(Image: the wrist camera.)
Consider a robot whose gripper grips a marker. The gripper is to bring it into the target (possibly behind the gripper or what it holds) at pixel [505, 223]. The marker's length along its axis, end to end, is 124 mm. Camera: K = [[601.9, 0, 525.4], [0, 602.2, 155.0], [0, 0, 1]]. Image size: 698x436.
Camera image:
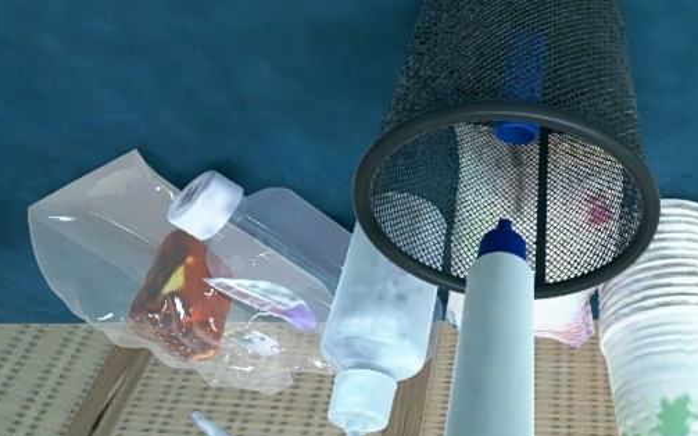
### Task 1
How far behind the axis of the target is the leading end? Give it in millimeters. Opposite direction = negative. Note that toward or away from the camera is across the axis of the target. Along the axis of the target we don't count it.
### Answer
-4.5
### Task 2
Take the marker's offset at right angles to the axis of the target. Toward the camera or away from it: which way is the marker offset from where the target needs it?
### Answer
Toward
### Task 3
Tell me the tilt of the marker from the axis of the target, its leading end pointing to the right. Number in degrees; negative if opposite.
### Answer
-1
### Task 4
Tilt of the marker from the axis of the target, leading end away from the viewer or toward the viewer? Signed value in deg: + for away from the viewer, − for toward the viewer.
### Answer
17
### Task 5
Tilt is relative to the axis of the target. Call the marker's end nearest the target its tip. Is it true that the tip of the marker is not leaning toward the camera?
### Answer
Yes
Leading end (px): x=504, y=223
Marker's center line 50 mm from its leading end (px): x=494, y=360
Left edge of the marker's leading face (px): x=497, y=222
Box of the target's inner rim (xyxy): [364, 122, 645, 296]
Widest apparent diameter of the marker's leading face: 15 px
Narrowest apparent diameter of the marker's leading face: 12 px
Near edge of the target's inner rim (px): x=514, y=122
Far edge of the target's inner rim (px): x=499, y=296
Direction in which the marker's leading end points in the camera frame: [0.01, -0.49, 0.87]
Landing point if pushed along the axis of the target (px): x=505, y=214
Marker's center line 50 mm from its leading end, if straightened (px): x=489, y=398
